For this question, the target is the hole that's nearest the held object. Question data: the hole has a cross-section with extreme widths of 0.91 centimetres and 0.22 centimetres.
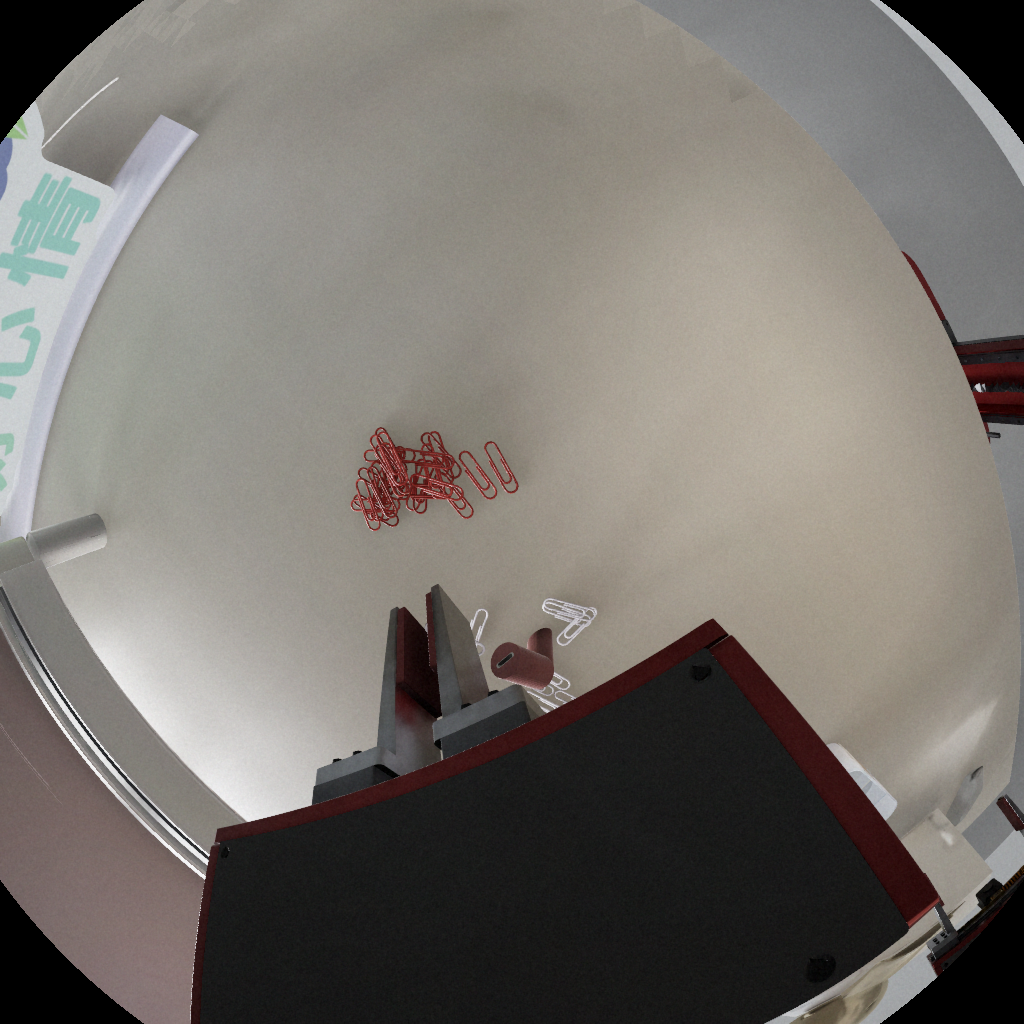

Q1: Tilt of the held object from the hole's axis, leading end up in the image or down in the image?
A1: Down

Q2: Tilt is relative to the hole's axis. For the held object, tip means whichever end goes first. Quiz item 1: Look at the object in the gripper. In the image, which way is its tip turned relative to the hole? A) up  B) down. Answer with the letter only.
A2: B

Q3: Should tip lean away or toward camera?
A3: away

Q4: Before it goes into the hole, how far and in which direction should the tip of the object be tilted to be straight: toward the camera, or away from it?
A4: 17° away from the camera
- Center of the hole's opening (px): x=505, y=660
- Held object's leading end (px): x=483, y=653
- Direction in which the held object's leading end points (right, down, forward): [0.77, 0.51, 0.38]
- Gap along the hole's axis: 14 mm
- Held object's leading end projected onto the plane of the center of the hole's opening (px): x=504, y=660
